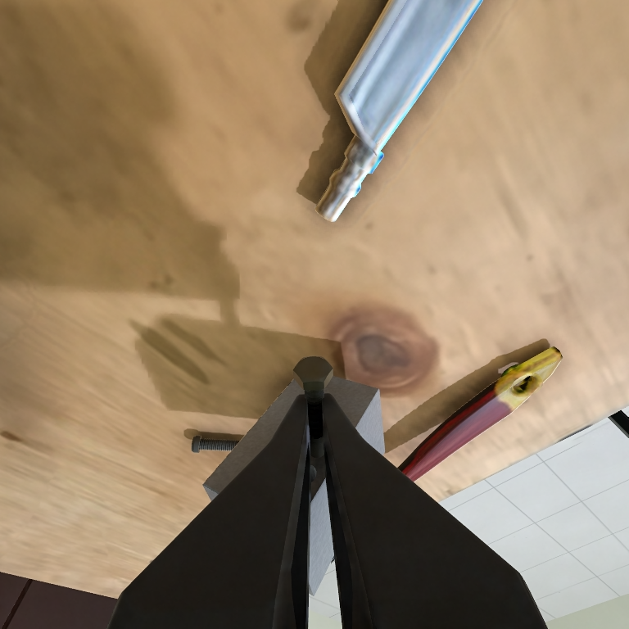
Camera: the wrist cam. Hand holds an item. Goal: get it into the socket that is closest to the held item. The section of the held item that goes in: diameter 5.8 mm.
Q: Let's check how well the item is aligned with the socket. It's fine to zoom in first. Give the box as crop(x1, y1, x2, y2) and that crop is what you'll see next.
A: crop(220, 370, 370, 520)
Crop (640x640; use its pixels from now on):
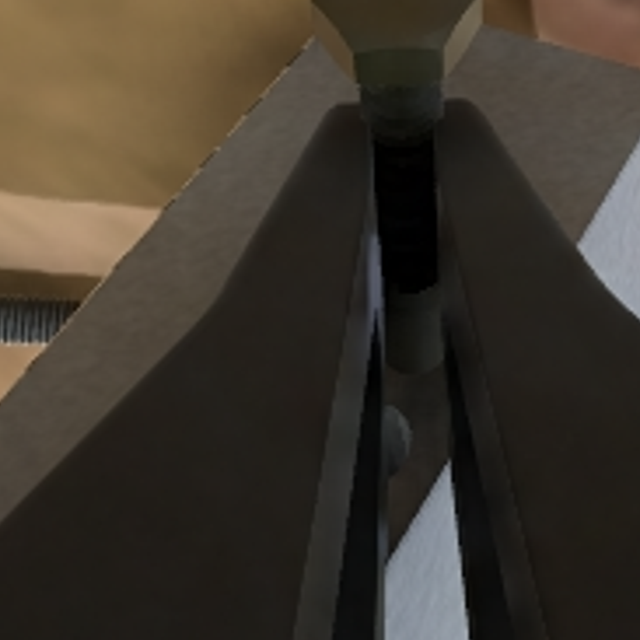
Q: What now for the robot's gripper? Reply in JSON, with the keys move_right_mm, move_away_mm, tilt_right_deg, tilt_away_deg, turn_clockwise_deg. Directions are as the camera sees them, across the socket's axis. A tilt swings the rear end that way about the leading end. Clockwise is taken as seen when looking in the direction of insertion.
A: {"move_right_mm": -6.1, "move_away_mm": -5.5, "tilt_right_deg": -6, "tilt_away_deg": 7, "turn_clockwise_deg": 0}
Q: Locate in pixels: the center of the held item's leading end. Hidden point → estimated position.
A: x=413, y=345
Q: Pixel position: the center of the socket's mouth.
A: x=361, y=444
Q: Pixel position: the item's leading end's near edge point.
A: x=422, y=377
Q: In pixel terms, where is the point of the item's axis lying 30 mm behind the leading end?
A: x=401, y=100
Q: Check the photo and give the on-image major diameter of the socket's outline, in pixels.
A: 103 px
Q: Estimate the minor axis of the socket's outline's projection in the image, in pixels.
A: 87 px
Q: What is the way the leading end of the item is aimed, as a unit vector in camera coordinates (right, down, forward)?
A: [0.03, 0.80, 0.60]
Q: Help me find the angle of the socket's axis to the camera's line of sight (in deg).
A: 36 deg
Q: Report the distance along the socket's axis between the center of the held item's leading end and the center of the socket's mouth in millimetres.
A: 3 mm
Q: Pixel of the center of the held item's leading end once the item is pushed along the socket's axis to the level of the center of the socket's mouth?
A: x=418, y=365
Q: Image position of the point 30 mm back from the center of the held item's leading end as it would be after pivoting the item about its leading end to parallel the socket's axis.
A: x=348, y=77
